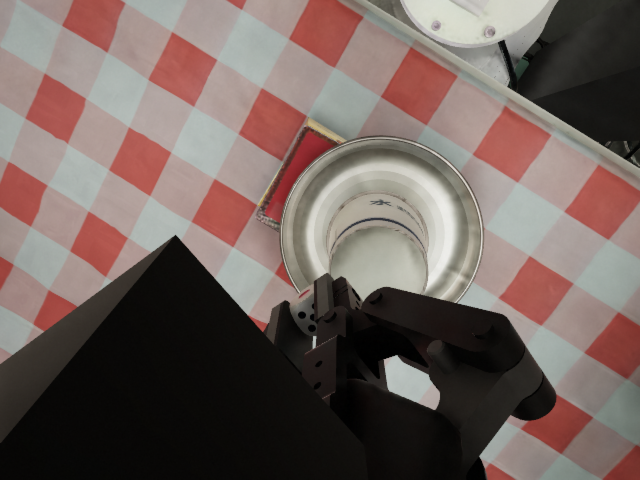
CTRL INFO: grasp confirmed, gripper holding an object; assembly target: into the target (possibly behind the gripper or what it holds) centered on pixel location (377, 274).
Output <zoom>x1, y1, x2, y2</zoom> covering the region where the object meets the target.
<zoom>170, 120, 530, 480</zoom>
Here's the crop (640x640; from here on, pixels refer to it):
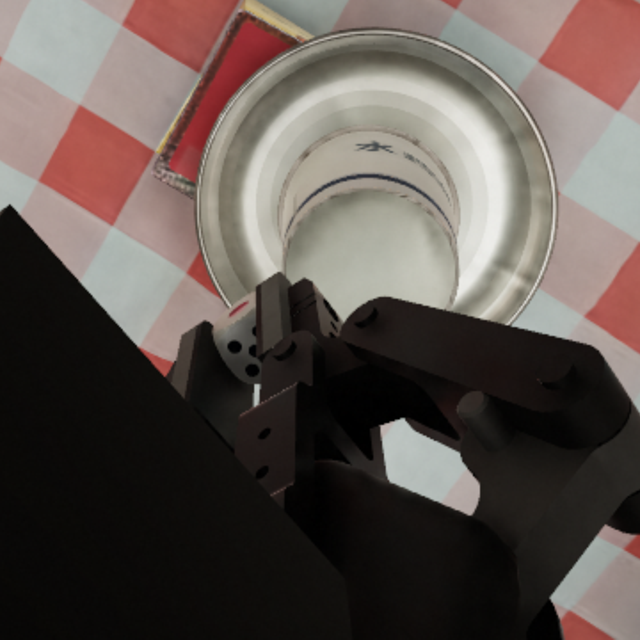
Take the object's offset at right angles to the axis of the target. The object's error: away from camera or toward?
Away from the camera.
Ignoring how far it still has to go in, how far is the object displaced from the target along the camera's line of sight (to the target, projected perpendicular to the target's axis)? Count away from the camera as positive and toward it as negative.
+9.9 mm
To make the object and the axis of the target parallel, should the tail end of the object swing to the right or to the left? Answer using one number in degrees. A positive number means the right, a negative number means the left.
-3
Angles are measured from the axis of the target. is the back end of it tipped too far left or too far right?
right
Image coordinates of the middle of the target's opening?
(368, 274)
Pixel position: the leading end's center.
(261, 322)
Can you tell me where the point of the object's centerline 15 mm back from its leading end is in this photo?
(256, 346)
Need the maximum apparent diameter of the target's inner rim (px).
170 px
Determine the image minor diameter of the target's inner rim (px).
163 px
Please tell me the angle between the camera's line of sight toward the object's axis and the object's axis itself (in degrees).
23°
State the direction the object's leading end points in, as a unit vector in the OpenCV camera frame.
[0.08, -0.26, 0.96]
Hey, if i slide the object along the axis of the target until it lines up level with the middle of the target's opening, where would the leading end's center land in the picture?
(274, 289)
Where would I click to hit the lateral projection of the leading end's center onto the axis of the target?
(369, 306)
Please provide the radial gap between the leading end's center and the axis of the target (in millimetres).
28.7 mm
